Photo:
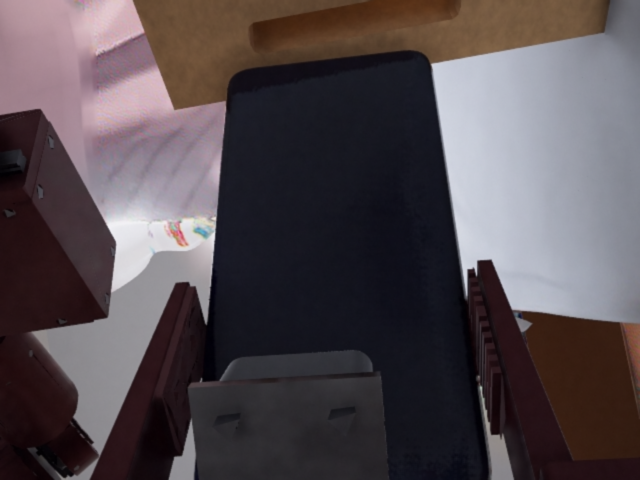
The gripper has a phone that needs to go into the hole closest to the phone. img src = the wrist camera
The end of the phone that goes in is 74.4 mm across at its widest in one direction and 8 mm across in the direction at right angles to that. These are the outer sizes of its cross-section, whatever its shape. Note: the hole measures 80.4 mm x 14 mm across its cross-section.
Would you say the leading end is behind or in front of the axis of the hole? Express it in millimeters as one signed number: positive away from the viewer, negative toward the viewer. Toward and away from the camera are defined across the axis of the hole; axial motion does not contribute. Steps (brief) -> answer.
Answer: Leading end at (327, 64), hole at (354, 20)
Gap along the axis ≈ 15.5 mm
Pushed straight in, it lands at (323, 40)
Its miss has a component of 11.7 px away from the viewer
Scale that way ≈ 2.3 px/mm
Offset = 11.7 / 2.3 = 5.1 mm
So: 5.1

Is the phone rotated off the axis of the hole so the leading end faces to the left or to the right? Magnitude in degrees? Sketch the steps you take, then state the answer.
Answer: Leading end at (327, 64)
50 mm back along its center line: (330, 168)
If it were straight, that would be at (344, 155)
The difference has a component of 16.7 px to the left
At about 3.08 px/mm, that's 16.7 / 3.08 = 5.4 mm
Its rear end leans asin(5.4 / 50) = 6° that way, so its leading end points to the right
So: 6 degrees right

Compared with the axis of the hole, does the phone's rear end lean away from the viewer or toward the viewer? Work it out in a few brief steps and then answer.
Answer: Leading end at (327, 64)
50 mm back along its center line: (330, 168)
If it were straight, that would be at (344, 155)
The difference has a component of 11.1 px away from the viewer
At about 2.26 px/mm, that's 11.1 / 2.26 = 4.9 mm
Its rear end leans asin(4.9 / 50) = 6° that way, so its leading end points toward the viewer
So: away

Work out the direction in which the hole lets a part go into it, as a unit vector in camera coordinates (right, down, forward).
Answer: [-0.10, -0.75, 0.65]

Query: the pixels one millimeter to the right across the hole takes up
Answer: 2.7

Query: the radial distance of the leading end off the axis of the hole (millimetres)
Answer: 13.9
